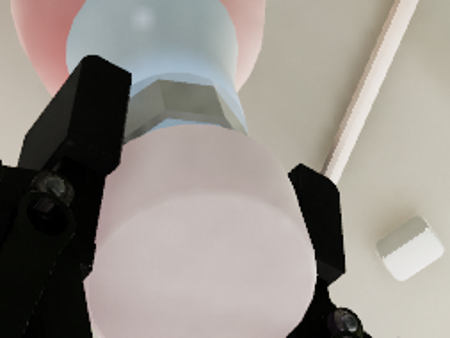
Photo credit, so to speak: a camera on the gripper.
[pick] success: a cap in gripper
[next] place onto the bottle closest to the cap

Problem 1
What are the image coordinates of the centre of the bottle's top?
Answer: (182, 178)

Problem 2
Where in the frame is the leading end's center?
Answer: (189, 218)

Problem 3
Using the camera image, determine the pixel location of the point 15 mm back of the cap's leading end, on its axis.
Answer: (200, 285)

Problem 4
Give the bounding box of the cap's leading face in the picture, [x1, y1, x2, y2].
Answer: [80, 123, 295, 302]

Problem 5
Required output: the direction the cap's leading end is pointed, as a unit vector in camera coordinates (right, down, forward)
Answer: [-0.12, -0.52, 0.85]

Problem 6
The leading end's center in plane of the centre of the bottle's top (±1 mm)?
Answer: no

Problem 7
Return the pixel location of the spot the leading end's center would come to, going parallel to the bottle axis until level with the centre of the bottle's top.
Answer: (172, 150)

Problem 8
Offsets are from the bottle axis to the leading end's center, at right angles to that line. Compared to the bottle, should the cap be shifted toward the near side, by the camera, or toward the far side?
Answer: Toward the far side, 5.2 mm.

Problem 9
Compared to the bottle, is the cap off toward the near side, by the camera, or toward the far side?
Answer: Toward the near side, 5.2 mm.

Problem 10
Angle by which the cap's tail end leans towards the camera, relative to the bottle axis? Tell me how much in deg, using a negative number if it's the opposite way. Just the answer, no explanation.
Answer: -4
